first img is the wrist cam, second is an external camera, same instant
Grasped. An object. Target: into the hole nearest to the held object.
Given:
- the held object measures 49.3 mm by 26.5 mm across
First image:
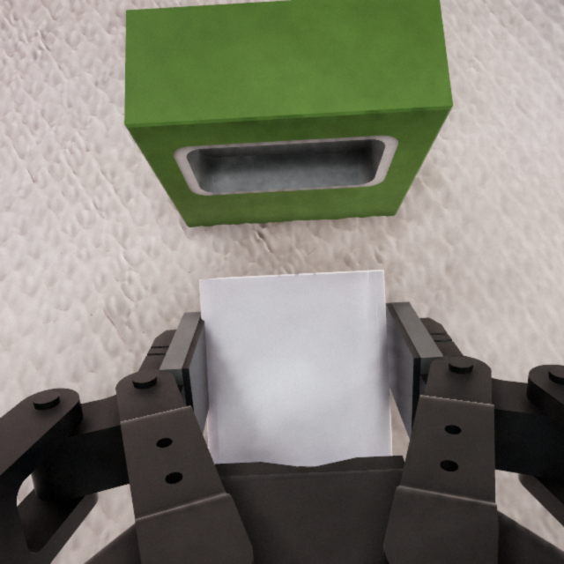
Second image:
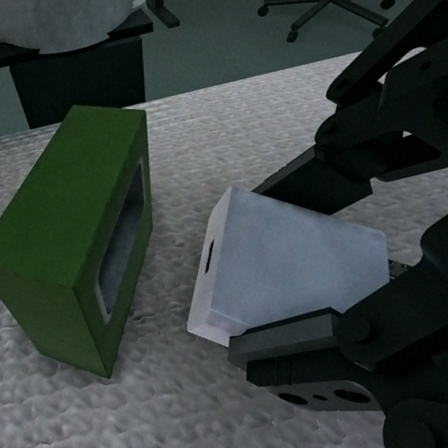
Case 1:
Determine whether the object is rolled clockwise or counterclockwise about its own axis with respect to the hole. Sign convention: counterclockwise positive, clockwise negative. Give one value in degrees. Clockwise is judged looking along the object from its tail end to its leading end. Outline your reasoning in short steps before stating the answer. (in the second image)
Across its leading end, its midline runs from (195, 327) to (220, 198)
Matched to the hole, that would run from (199, 324) to (216, 204)
So it's rolled about 10° counterclockwise
Answer: 10
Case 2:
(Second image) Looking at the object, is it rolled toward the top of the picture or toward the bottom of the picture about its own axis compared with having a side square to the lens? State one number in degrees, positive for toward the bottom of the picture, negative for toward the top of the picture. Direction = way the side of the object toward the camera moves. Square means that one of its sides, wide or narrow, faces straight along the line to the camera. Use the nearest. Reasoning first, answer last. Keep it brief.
Across its leading end, its midline runs from (195, 327) to (220, 198)
Square to the camera, that would run from (189, 325) to (228, 190)
So it's rolled about 23° toward the top of the picture
Answer: -23
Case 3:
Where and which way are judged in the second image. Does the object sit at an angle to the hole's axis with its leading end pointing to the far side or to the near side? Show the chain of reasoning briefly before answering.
If it were straight, the object would be seen about 90° from end-on
It's seen about 102° from end-on
Its tail end leans 102 - 90 = 12° to the far side, so its leading end points to the near side
Answer: near side
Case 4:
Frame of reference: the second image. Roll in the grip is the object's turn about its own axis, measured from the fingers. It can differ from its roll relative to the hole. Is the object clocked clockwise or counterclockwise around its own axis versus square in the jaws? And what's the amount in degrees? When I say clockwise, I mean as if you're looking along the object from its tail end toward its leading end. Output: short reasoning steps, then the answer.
Across its leading end, its midline runs from (195, 327) to (220, 198)
Square in the fingers, that would run from (199, 324) to (216, 204)
So it's rolled about 10° counterclockwise
Answer: counterclockwise, 10 degrees
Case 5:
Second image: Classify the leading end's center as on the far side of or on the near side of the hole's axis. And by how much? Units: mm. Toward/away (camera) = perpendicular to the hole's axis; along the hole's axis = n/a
far side, 3.8 mm
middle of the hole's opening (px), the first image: (286, 168)
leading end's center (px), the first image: (294, 274)
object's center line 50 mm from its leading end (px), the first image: (303, 451)
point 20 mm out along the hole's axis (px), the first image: (290, 235)
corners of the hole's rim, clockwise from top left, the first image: (182, 149), (388, 138), (372, 184), (202, 193)
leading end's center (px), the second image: (209, 256)
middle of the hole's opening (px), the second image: (125, 234)
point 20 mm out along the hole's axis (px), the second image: (180, 245)
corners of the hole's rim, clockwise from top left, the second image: (140, 157), (144, 207), (108, 319), (96, 276)
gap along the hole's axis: 30.1 mm
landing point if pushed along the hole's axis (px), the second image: (126, 239)
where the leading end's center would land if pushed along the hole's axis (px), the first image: (288, 174)
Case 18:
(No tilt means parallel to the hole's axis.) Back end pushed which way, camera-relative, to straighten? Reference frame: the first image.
Toward the camera.
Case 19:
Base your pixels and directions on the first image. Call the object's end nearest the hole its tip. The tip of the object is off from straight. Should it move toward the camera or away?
away
